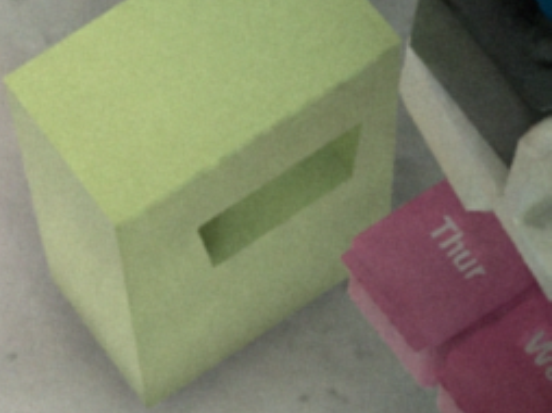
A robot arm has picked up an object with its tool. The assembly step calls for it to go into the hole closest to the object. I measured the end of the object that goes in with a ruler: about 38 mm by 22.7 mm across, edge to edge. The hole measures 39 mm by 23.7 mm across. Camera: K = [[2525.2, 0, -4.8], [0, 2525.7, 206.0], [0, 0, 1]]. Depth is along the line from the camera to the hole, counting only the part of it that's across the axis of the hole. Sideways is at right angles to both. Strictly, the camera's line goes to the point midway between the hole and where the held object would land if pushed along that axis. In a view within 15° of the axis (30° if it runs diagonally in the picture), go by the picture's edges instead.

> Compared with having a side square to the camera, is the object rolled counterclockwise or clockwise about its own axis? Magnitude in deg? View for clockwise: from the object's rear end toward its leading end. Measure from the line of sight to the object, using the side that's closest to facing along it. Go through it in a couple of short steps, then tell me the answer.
Across its leading end, its midline runs from (345, 264) to (479, 177)
Square to the camera, that would run from (347, 273) to (477, 168)
So it's rolled about 18° clockwise
So: Clockwise, 18°
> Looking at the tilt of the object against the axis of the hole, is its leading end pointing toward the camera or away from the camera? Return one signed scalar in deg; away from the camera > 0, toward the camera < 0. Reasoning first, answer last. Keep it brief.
If it were straight, the object would be seen about 72° from end-on
It's seen about 71° from end-on
Its rear end leans 72 - 71 = 1° toward the camera, so its leading end points away from the camera
So: 1
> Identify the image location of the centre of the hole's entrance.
(281, 199)
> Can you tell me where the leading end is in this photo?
(412, 221)
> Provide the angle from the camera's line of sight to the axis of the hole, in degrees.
70°
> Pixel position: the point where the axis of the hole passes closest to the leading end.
(336, 268)
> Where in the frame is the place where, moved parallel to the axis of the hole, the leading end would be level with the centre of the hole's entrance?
(356, 153)
